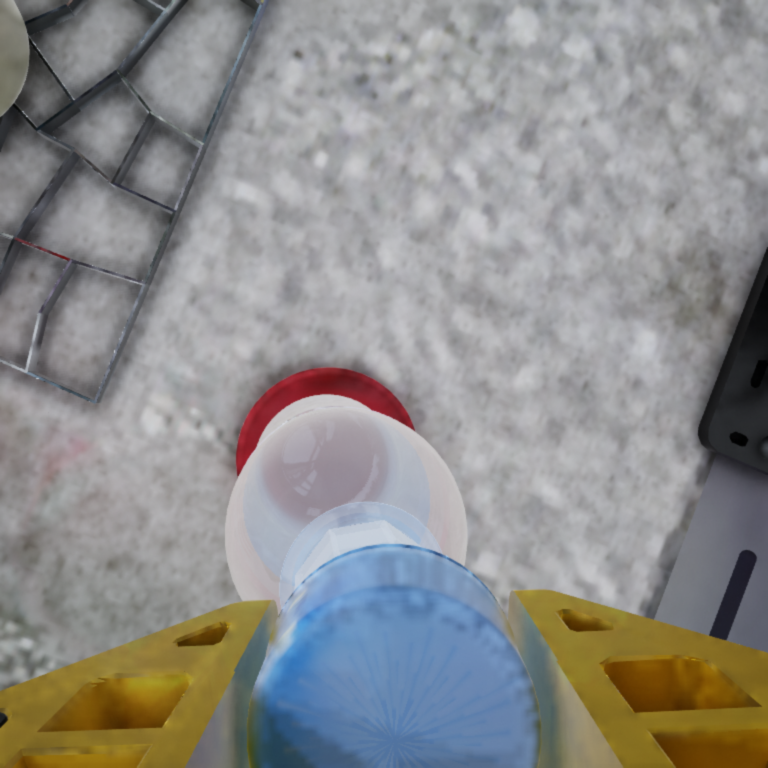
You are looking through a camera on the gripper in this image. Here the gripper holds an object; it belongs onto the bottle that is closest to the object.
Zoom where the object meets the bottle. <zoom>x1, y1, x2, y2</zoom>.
<zoom>160, 328, 600, 768</zoom>
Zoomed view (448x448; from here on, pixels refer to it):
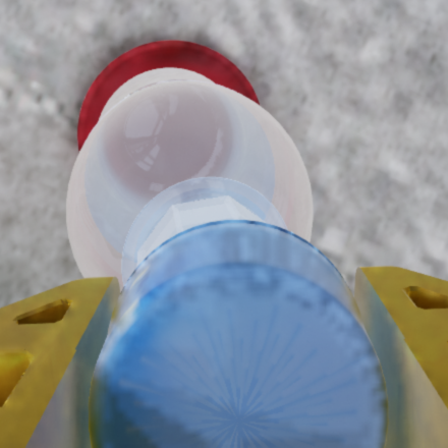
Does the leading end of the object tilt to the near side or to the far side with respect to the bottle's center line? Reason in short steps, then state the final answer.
If it were straight, the object would be seen about 24° from end-on
It's seen about 22° from end-on
Its back end leans 24 - 22 = 2° to the near side, so its leading end points to the far side
Final answer: Far side
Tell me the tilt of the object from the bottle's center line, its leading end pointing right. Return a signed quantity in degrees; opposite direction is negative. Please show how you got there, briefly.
Leading end at [236, 343]
10 mm back along its center line: [237, 379]
If it were straight, that would be at [248, 380]
The difference has a component of 10.1 px left
At about 8.87 px/mm, that's 10.1 / 8.87 = 1.1 mm
Its back end leans asin(1.1 / 10) = 6° that way, so its leading end points right
Final answer: 6
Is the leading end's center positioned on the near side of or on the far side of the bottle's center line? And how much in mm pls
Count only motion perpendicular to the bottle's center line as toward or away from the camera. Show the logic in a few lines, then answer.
Leading end at [236, 343], bottle at [219, 299]
Gap along the axis ≈ 20.8 mm
Pushed straight on, it lands at [218, 287]
Its miss has a component of 11.5 px to the near side
Scale that way ≈ 6.22 px/mm
Offset = 11.5 / 6.22 = 1.8 mm
Final answer: Near side, 1.8 mm
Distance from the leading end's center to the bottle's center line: 1.9 mm
